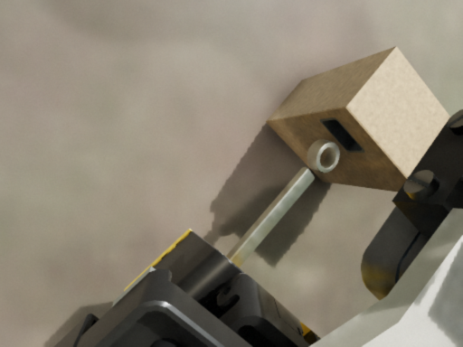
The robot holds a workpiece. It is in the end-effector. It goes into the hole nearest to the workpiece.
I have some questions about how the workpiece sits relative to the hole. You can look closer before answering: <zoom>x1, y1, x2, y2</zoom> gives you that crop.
<zoom>230, 120, 370, 260</zoom>
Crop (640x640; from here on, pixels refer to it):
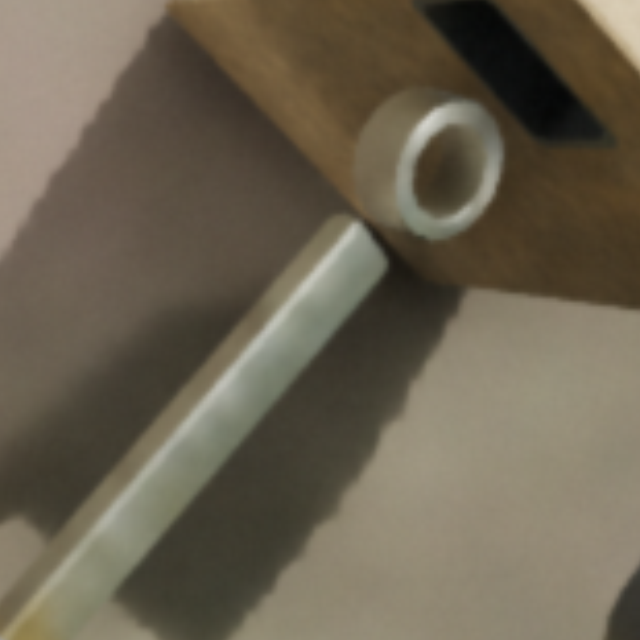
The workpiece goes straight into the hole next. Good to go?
No. Twist the workpiece 18 deg anticlockwise, as seen from its tail end. Then push it straight in.
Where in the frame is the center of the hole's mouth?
[512, 71]
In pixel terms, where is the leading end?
[473, 110]
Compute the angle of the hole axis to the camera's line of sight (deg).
65
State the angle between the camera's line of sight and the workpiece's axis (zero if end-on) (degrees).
68
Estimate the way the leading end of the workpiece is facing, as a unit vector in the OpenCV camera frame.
[0.66, -0.73, 0.16]
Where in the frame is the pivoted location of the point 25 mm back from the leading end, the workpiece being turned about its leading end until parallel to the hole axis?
[323, 293]
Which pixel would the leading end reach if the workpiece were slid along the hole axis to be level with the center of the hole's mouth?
[507, 68]
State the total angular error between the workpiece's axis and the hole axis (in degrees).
1
